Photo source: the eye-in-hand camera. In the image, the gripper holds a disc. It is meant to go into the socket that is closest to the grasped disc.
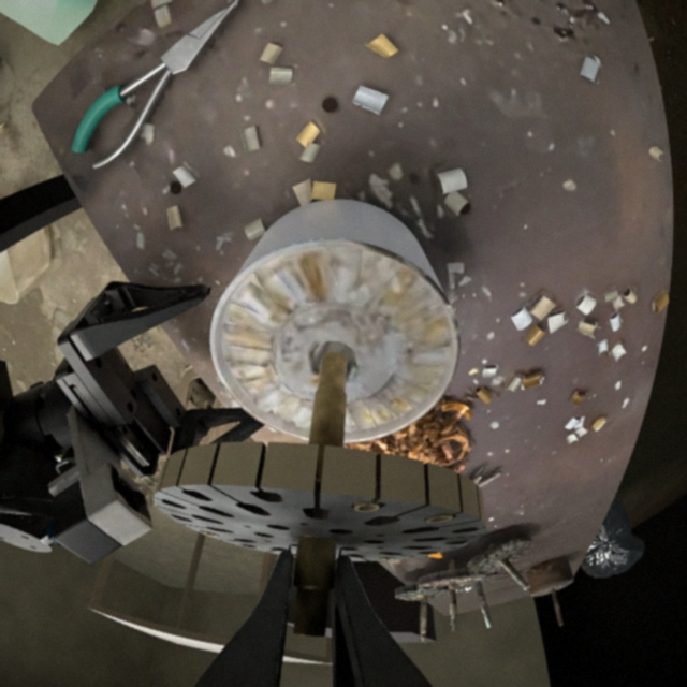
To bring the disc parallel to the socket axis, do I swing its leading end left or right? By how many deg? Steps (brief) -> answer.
Leading end at x=334, y=359
50 mm back along its center line: x=325, y=449
If it were straight, that would be at x=329, y=435
The difference has a component of 3.3 px left
At about 2.4 px/mm, that's 3.3 / 2.4 = 1.4 mm
Its tail end leans asin(1.4 / 50) = 2° that way, so its leading end points right
So: 2° left

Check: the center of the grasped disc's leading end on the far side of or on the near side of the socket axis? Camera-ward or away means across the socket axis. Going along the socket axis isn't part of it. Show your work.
Leading end at x=334, y=359, socket at x=334, y=361
Gap along the axis ≈ 2.1 mm
Pushed straight in, it lands at x=334, y=357
Its miss has a component of 4.0 px to the near side
Scale that way ≈ 1.52 px/mm
Offset = 4.0 / 1.52 = 2.6 mm
So: near side

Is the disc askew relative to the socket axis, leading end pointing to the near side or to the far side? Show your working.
If it were straight, the disc would be seen about 38° from end-on
It's seen about 51° from end-on
Its tail end leans 51 - 38 = 13° to the far side, so its leading end points to the near side
So: near side

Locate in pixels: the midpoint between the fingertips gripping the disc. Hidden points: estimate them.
x=313, y=560

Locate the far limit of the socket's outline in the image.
x=332, y=379

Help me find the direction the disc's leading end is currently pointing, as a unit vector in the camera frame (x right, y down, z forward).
[0.06, -0.74, 0.67]

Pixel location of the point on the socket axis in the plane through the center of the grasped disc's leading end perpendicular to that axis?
x=333, y=364
